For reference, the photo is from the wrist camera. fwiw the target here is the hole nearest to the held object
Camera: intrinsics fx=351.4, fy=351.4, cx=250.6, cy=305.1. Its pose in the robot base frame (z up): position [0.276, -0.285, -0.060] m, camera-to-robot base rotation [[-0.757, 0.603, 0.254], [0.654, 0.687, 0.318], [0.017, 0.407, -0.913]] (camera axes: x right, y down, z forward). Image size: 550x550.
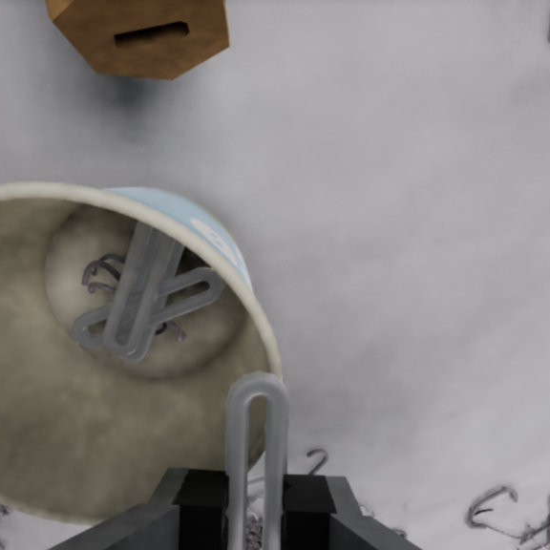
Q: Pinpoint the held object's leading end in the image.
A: x=259, y=372
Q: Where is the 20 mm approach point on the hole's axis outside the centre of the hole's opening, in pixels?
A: x=171, y=142
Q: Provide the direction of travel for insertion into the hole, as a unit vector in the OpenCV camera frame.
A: [-0.17, -0.98, -0.12]
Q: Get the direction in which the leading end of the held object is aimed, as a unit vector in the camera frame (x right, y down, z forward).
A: [0.02, -0.98, -0.19]
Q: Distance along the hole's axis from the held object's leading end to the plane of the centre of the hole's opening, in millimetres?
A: 70.0 mm
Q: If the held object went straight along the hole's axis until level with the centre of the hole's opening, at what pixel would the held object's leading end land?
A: x=197, y=26
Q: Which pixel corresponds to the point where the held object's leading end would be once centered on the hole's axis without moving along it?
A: x=218, y=379
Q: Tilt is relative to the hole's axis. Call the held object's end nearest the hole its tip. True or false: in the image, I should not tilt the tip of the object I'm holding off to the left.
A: False
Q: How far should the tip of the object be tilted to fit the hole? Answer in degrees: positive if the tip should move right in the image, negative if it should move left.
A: -11°
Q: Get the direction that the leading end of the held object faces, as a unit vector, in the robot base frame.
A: [-0.66, -0.72, -0.22]
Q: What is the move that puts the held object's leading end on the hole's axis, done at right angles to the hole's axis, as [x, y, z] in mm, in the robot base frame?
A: [7.8, -4.7, 0.3]
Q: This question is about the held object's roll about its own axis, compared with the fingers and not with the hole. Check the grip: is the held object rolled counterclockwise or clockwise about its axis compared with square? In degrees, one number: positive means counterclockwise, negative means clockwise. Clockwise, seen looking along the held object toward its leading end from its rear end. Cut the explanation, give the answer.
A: -11
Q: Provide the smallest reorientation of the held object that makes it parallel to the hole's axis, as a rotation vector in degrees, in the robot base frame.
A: [1, -5, 11]
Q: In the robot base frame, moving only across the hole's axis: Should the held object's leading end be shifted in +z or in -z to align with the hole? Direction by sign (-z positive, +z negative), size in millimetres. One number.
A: -0.3
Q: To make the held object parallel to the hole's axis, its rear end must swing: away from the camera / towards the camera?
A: Towards
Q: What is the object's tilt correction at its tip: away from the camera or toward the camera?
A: The tip needs 5° away from the camera.
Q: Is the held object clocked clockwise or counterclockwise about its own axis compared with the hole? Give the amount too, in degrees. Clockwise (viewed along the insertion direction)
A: 9° clockwise
